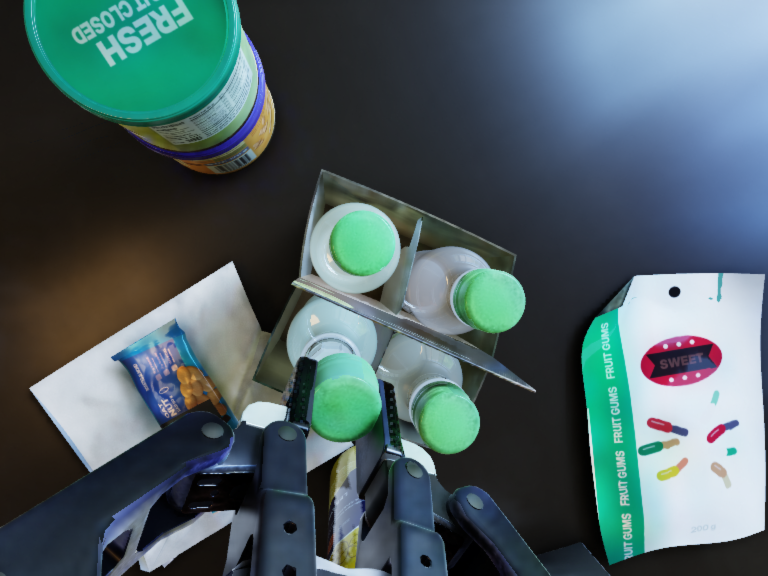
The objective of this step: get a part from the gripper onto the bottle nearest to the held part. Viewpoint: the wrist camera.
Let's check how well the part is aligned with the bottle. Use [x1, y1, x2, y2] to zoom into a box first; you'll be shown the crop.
[250, 330, 380, 460]
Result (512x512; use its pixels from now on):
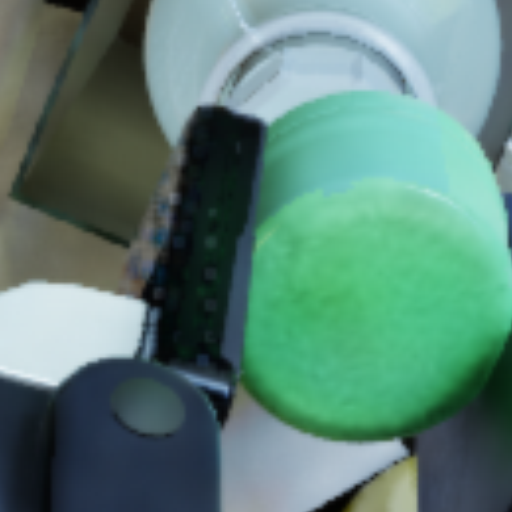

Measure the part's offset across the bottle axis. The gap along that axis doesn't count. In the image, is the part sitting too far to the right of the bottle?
Yes

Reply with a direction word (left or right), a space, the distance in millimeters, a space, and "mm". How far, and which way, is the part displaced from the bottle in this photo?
right 4.5 mm

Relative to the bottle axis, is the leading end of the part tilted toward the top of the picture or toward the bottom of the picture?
up

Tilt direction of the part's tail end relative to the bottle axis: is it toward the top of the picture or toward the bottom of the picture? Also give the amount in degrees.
12° down

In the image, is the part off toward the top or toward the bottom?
Bottom

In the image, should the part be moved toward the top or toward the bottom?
Top

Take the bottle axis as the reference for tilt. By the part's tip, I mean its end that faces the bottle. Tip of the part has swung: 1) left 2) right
1

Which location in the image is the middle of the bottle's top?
(313, 172)

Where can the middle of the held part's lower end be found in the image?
(360, 219)

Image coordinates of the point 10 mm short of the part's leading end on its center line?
(366, 273)

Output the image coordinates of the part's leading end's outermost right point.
(499, 212)

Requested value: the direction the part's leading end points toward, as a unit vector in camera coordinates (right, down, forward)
[-0.14, -0.26, 0.95]

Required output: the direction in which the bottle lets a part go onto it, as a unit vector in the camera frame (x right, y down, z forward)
[-0.10, -0.06, 0.99]

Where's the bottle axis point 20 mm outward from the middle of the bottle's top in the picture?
(308, 228)

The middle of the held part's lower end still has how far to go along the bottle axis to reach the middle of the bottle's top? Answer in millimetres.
Hard to tell when looking along the axis: roughly 5 to 24 mm. A look from the side would help.

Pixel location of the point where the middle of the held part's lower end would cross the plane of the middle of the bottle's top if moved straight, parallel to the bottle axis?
(359, 185)

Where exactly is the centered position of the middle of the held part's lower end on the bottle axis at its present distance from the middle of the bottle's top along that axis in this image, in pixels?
(310, 205)
